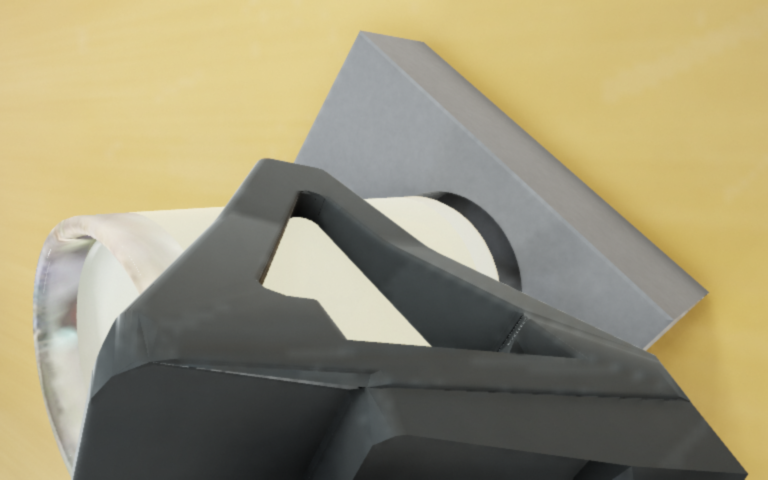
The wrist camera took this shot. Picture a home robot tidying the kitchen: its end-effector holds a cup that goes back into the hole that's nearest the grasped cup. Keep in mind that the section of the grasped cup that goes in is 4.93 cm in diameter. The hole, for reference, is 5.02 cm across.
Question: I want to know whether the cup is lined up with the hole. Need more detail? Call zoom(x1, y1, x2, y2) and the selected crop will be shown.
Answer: zoom(270, 90, 660, 480)
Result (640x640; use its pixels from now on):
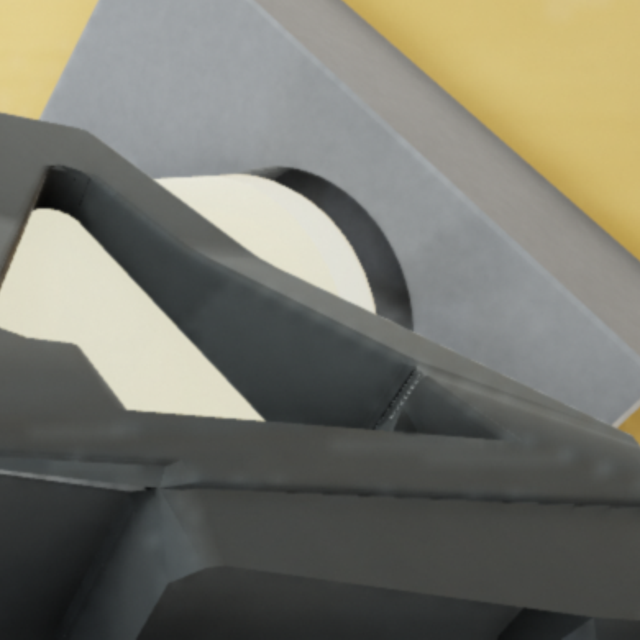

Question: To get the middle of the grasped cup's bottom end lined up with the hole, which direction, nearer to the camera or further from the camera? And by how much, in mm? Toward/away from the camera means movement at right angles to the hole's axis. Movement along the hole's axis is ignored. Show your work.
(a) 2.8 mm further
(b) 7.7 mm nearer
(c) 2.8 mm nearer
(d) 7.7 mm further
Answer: Leading end at (256, 322), hole at (278, 314)
Gap along the axis ≈ 9.8 mm
Pushed straight in, it lands at (291, 311)
Its miss has a component of 13.6 px nearer to the camera
Scale that way ≈ 4.8 px/mm
Offset = 13.6 / 4.8 = 2.8 mm
Final answer: a

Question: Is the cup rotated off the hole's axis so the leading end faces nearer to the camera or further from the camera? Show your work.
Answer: If it were straight, the cup would be seen about 38° from end-on
It's seen about 41° from end-on
Its tail end leans 41 - 38 = 3° further from the camera, so its leading end points nearer to the camera
Final answer: Nearer
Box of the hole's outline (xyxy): [166, 166, 413, 459]
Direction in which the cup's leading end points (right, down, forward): [0.67, -0.13, 0.73]
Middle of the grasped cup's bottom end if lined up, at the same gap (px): (243, 325)
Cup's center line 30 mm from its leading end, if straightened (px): (129, 362)
